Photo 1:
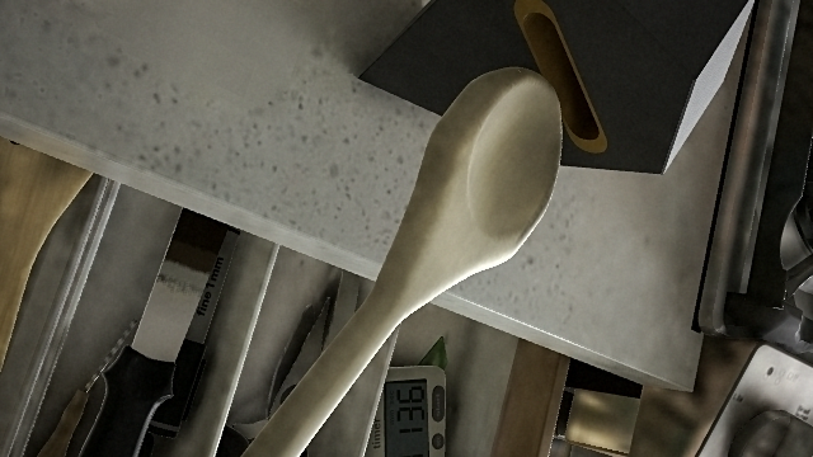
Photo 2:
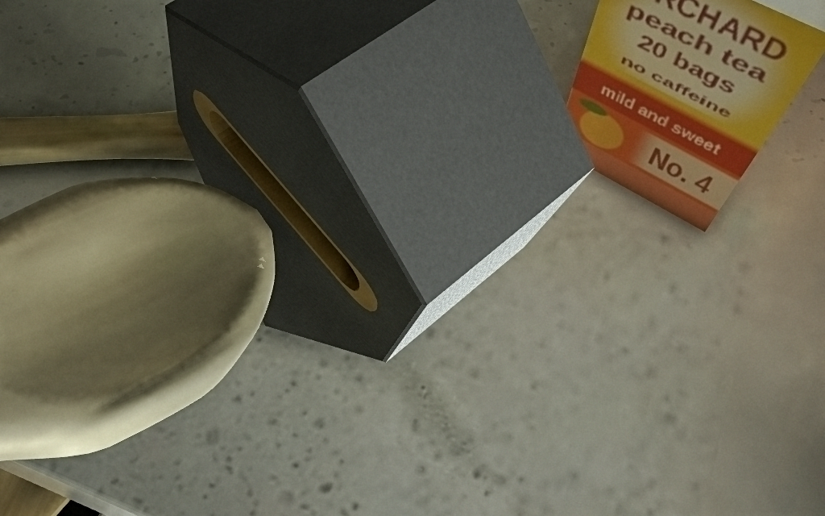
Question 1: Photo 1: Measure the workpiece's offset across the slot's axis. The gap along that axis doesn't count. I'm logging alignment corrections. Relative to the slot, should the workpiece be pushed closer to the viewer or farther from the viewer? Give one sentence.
It should be pushed closer to the viewer.
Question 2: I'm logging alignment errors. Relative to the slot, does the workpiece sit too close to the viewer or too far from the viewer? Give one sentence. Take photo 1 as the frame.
It sits too far from the viewer.
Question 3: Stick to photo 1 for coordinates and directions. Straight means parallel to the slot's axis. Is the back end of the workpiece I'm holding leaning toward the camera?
Yes.
